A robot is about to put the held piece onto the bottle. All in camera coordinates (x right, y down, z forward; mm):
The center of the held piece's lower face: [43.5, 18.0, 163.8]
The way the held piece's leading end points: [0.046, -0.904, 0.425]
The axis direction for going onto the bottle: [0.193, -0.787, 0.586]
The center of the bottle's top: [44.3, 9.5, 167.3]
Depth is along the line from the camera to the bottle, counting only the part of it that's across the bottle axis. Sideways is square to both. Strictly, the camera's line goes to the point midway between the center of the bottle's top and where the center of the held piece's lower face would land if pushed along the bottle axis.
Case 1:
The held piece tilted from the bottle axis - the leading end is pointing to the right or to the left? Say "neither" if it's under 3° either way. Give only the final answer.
left
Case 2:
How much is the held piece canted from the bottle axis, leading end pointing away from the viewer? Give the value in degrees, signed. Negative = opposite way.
-13
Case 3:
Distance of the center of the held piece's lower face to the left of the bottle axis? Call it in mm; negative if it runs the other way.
-0.5
